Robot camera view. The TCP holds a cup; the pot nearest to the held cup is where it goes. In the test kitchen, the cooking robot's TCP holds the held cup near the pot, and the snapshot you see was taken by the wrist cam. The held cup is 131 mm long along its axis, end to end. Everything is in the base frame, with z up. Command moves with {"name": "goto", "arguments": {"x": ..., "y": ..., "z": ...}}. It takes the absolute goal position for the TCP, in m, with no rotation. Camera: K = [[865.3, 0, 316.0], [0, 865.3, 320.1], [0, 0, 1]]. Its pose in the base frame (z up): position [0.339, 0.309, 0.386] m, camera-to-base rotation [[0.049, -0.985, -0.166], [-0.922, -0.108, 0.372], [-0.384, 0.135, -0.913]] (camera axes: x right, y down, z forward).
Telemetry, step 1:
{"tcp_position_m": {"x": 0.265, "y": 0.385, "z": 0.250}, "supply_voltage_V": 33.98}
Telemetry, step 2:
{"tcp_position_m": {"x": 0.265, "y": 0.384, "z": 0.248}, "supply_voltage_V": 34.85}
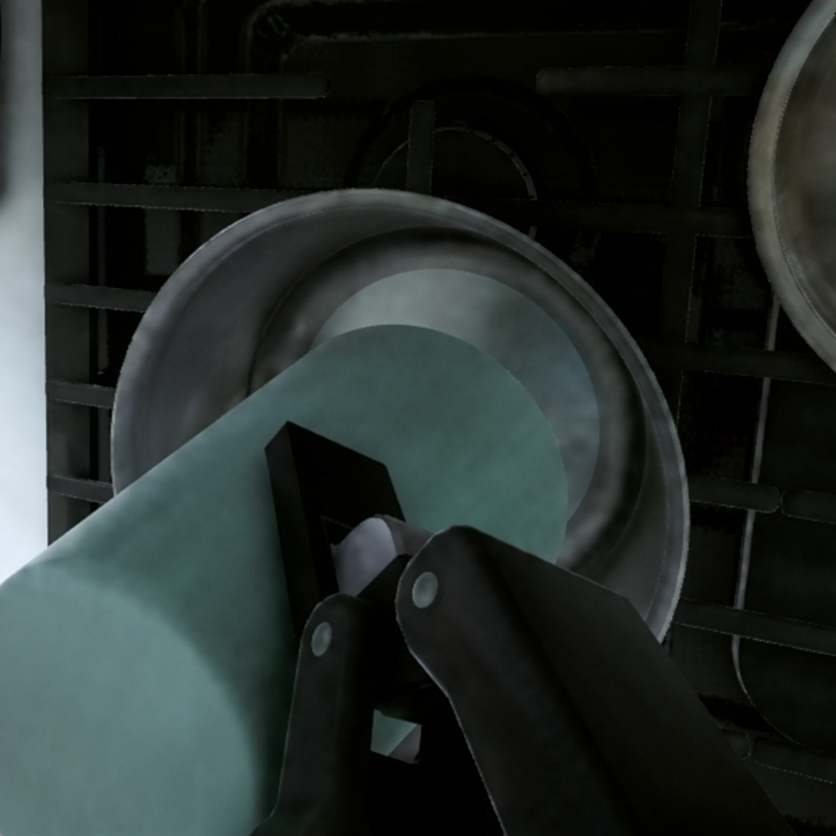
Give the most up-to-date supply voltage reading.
34.85 V
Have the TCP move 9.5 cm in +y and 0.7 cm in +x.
{"name": "goto", "arguments": {"x": 0.272, "y": 0.479, "z": 0.248}}
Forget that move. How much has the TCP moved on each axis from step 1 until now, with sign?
{"x": 0.000, "y": -0.001, "z": -0.002}
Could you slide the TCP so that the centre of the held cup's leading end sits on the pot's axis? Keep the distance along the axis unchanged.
{"name": "goto", "arguments": {"x": 0.248, "y": 0.407, "z": 0.248}}
